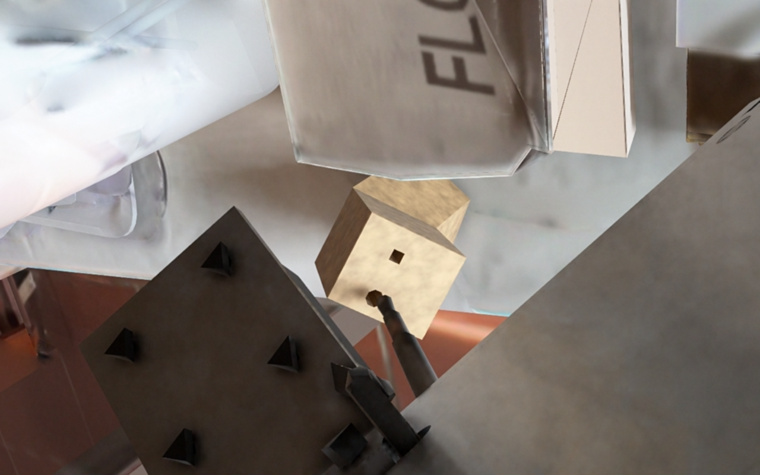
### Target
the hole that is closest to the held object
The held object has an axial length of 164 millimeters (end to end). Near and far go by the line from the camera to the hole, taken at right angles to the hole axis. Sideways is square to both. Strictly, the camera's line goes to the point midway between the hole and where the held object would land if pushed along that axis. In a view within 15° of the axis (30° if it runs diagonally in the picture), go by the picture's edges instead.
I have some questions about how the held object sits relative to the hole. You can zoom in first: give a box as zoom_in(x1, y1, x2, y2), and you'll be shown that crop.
zoom_in(330, 260, 430, 360)
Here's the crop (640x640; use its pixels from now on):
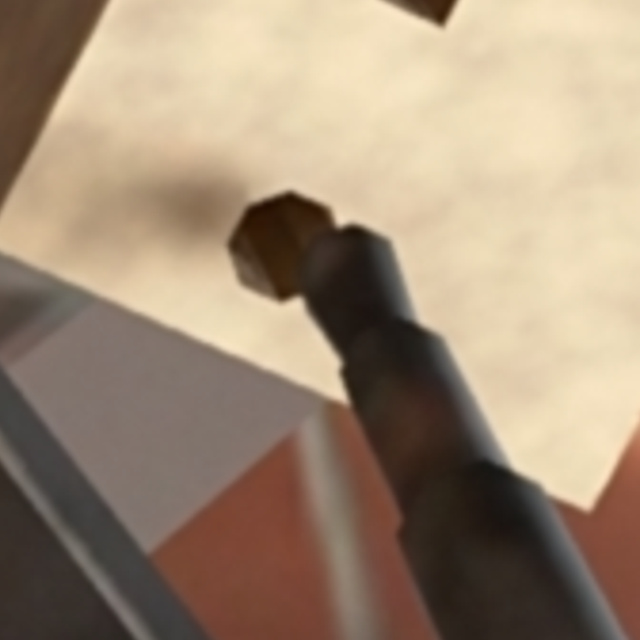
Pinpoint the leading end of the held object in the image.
[345, 270]
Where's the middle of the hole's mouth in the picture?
[285, 246]
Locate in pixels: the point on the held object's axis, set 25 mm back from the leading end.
[410, 401]
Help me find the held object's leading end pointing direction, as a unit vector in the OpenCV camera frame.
[-0.15, -0.23, 0.96]
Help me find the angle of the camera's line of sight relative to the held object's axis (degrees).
20
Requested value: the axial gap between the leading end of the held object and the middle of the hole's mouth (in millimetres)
12.6
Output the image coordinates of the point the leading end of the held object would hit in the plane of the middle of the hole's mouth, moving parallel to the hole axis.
[311, 207]
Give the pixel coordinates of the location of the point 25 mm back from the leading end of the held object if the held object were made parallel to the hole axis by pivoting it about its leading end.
[422, 409]
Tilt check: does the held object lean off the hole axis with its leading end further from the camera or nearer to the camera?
Further
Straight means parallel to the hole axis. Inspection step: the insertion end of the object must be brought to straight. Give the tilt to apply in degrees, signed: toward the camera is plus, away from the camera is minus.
2°
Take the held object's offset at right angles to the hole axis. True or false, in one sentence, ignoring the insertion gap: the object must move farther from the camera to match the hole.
True, it must move farther from the camera.
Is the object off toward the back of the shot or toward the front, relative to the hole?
Toward the front
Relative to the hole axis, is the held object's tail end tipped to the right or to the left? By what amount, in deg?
1 degree left
